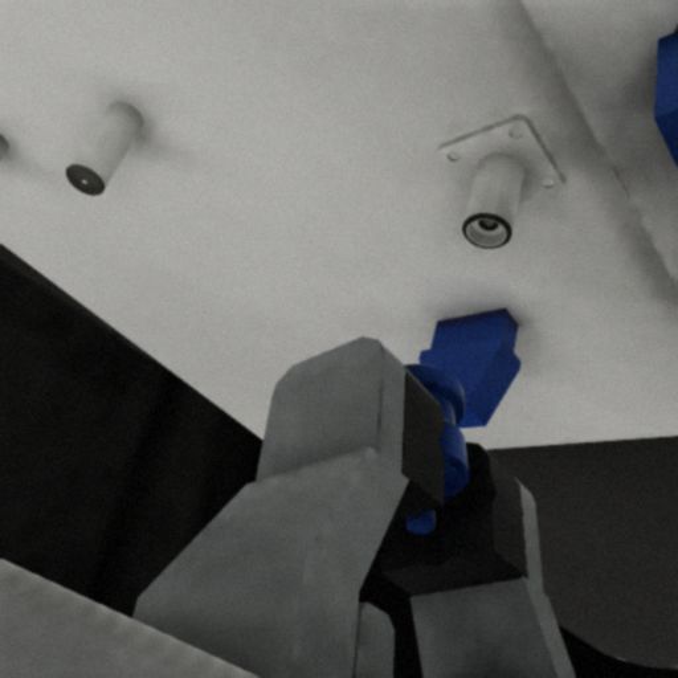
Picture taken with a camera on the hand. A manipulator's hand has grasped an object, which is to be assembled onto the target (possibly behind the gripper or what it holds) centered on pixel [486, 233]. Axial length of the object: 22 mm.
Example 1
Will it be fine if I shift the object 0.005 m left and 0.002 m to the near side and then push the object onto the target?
Not yet. That move goes the wrong way. Tilt the object's back end 14° left and 11° to the far side, pivoting on its leading end. Shift the object 0.005 m right and 0.002 m to the near side. Then guide it straight on.
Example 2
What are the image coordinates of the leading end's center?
[413, 394]
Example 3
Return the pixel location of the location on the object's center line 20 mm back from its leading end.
[420, 512]
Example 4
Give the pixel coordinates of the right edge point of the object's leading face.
[463, 397]
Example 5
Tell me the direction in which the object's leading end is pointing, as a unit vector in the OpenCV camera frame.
[0.03, -0.73, 0.68]
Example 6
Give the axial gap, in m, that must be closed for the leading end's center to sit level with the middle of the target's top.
0.033 m
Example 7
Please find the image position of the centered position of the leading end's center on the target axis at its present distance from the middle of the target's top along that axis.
[450, 395]
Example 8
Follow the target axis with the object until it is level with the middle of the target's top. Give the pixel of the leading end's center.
[454, 235]
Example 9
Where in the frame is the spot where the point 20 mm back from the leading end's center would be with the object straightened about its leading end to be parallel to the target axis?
[382, 518]
